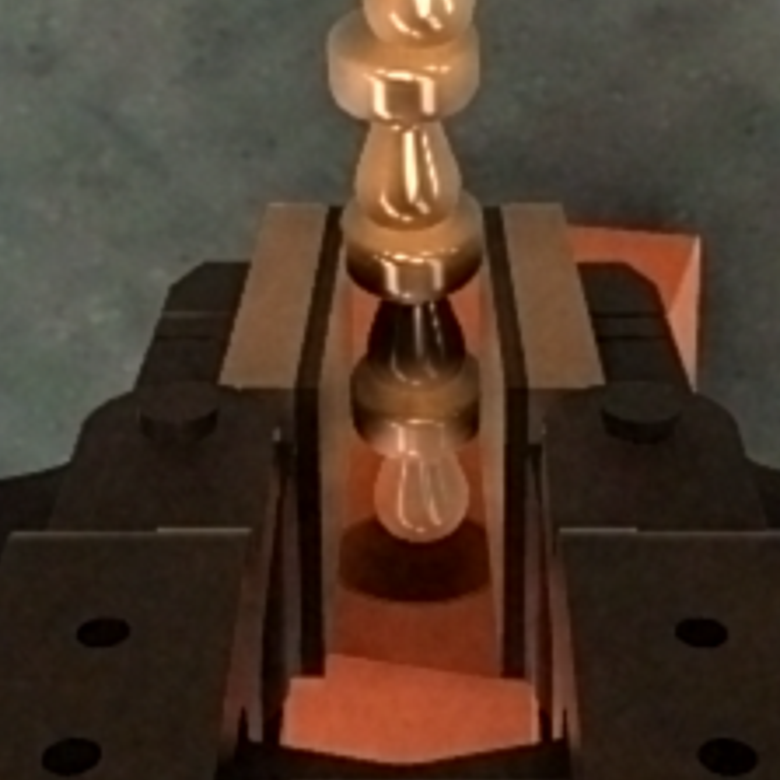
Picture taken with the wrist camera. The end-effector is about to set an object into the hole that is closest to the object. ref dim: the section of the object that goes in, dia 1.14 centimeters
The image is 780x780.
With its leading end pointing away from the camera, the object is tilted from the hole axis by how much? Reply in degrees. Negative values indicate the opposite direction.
14

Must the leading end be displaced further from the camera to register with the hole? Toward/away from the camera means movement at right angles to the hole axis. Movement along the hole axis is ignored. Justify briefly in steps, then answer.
Leading end at (422, 518), hole at (418, 555)
Gap along the axis ≈ 5.9 mm
Pushed straight in, it lands at (422, 576)
Its miss has a component of 21.4 px nearer to the camera
Scale that way ≈ 5.88 px/mm
Offset = 21.4 / 5.88 = 3.6 mm
=> Yes

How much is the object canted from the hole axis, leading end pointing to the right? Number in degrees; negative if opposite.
1
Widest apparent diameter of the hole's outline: 170 px
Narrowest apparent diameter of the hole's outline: 90 px
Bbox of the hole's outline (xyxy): [333, 512, 503, 602]
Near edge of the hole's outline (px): (418, 602)
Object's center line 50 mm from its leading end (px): (404, 26)
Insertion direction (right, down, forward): [0.00, 0.95, 0.30]
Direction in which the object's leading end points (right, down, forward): [0.02, 0.85, 0.52]
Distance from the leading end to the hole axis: 3.7 mm
